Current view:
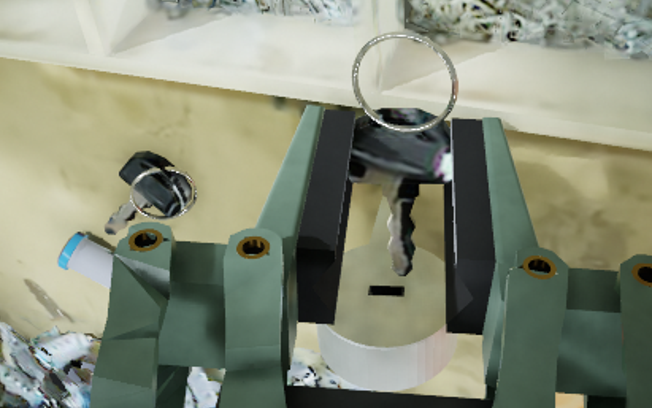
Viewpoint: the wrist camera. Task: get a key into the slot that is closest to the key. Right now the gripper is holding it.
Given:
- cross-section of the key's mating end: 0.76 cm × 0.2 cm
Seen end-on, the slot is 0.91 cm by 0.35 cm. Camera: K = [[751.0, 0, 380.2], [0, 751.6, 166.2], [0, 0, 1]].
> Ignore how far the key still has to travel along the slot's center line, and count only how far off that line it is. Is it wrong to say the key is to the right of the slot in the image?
No

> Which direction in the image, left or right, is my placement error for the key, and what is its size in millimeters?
Right, 4.7 mm

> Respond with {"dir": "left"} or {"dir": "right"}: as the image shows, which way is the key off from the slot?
{"dir": "right"}

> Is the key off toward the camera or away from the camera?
toward the camera

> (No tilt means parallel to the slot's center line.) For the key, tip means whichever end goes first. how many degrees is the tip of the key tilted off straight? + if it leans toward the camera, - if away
-2°
